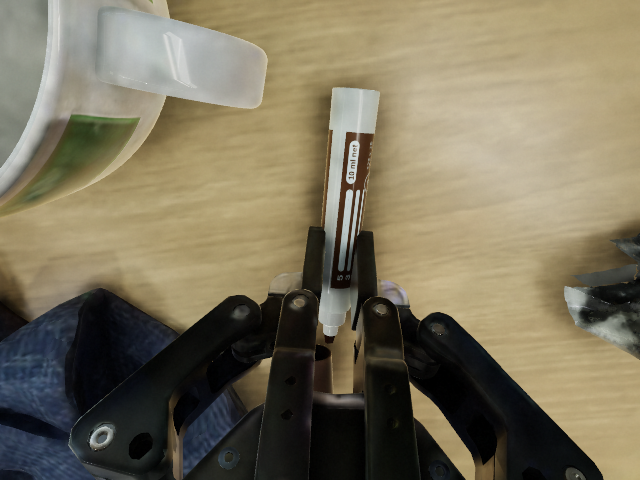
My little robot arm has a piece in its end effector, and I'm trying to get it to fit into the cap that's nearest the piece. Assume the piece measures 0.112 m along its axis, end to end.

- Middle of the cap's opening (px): (315, 352)
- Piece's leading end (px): (329, 344)
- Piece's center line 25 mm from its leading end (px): (334, 296)
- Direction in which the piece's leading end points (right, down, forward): [-0.09, 0.95, 0.31]
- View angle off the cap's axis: 58°
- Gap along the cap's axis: 4.8 mm
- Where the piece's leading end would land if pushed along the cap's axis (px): (329, 353)
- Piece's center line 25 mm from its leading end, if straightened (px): (331, 295)
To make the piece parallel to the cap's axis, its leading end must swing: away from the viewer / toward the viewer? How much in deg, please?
2° toward
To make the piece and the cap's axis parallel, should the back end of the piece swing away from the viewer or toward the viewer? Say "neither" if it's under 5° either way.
neither
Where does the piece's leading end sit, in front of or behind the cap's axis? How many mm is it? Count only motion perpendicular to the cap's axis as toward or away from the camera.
0.2 mm in front
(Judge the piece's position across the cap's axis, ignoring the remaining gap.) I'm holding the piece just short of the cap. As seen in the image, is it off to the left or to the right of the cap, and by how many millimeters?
To the right, 6.5 mm
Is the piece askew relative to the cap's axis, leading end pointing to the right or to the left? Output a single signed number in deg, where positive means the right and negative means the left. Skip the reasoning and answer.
-3
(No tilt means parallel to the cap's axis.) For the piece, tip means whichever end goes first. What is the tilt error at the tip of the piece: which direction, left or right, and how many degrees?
Left, 3°
